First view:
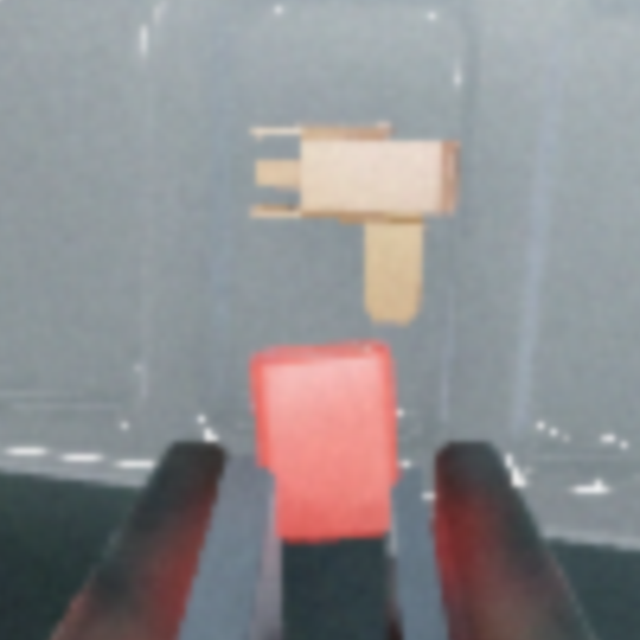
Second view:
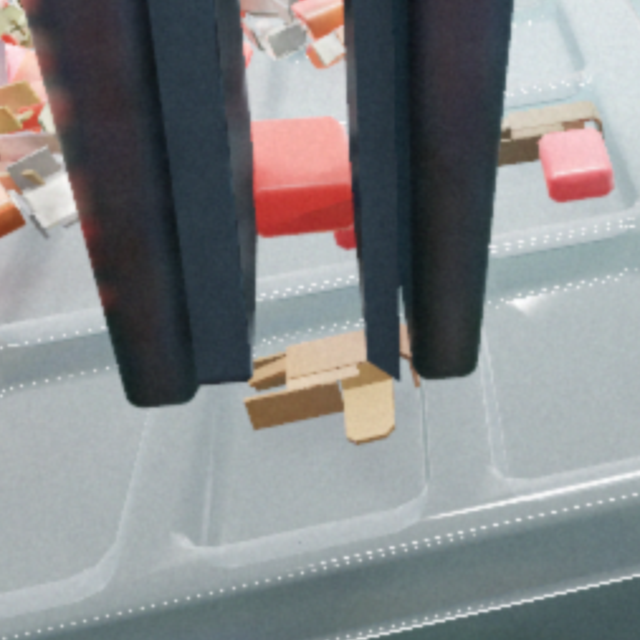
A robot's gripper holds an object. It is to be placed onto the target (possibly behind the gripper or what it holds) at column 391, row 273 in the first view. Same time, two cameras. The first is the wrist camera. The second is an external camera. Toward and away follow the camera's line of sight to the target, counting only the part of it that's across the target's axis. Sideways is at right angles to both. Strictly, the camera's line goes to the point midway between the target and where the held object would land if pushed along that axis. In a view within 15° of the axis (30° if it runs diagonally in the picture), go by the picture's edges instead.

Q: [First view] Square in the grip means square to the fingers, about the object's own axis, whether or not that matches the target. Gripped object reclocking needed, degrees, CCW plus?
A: -4°
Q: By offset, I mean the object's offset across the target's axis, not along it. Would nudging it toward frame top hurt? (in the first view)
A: No
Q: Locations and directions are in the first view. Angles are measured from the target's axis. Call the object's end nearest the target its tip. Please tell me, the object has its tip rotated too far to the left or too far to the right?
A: Too far to the left.
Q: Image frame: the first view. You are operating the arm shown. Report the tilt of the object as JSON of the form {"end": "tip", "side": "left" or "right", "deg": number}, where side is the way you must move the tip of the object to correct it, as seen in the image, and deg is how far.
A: {"end": "tip", "side": "right", "deg": 10}
